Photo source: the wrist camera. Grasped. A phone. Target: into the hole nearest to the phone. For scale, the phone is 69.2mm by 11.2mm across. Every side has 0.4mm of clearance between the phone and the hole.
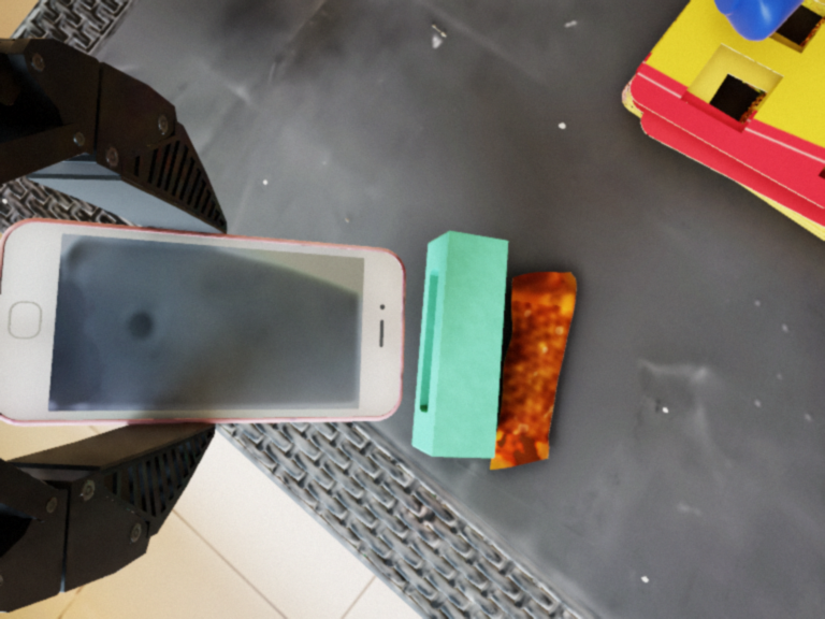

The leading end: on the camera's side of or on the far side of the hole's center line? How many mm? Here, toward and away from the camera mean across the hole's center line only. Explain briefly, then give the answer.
Leading end at (402,334), hole at (429,338)
Gap along the axis ≈ 23.7 mm
Pushed straight in, it lands at (455,339)
Its miss has a component of 25.9 px towards the camera
Scale that way ≈ 0.8 px/mm
Offset = 25.9 / 0.8 = 32.4 mm
Final answer: Camera's side, 32.4 mm
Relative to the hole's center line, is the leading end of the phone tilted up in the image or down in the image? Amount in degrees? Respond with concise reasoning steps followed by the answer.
Leading end at (402,334)
50 mm back along its center line: (277,329)
If it were straight, that would be at (277,321)
The difference has a component of 8.2 px down in the image
At about 2.62 px/mm, that's 8.2 / 2.62 = 3.1 mm
Its back end leans asin(3.1 / 50) = 4° that way, so its leading end points up in the image
Final answer: Up, 4°
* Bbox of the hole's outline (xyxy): [419, 266, 439, 413]
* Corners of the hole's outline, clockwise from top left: (430,269), (439,266), (427,413), (419,410)
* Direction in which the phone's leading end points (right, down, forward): [0.95, 0.05, 0.30]
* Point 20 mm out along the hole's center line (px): (389,334)
